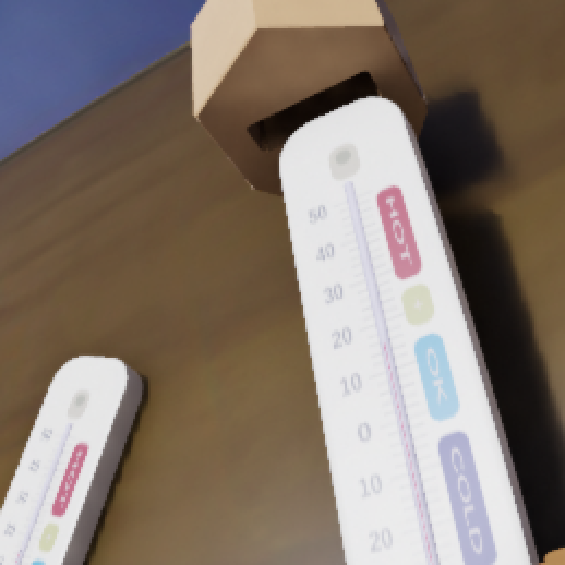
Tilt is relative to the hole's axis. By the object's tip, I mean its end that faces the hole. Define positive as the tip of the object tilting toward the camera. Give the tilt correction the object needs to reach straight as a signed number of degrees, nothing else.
-6
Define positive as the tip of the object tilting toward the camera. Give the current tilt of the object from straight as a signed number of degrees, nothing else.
6
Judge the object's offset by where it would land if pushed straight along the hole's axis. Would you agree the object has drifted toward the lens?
No
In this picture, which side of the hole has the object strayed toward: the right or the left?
It has strayed toward the right.
